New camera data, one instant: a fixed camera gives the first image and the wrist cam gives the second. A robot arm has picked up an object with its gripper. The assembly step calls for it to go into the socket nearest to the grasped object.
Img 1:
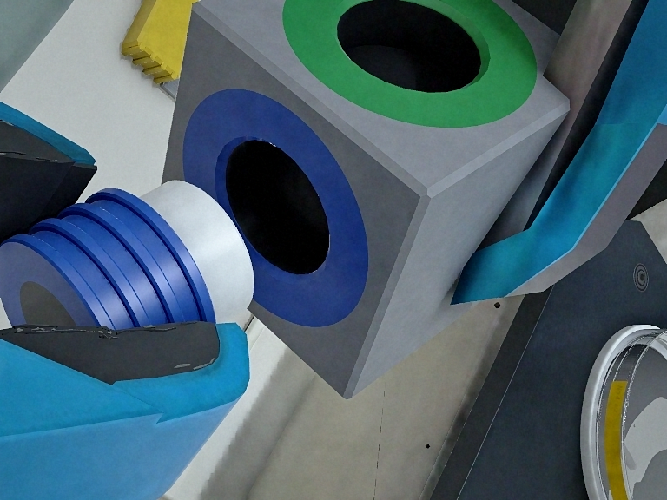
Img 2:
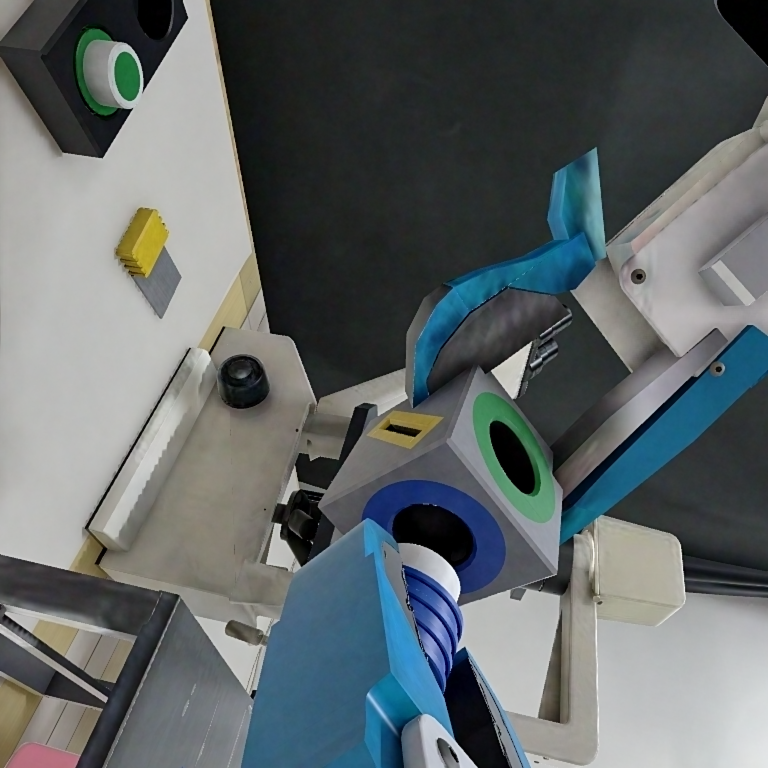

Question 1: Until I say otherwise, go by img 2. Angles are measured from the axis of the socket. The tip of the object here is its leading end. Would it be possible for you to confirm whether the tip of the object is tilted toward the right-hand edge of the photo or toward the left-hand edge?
It is tilted toward the right-hand edge.
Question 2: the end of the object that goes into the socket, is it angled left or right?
right
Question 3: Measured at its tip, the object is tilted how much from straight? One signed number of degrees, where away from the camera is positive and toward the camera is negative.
-2°
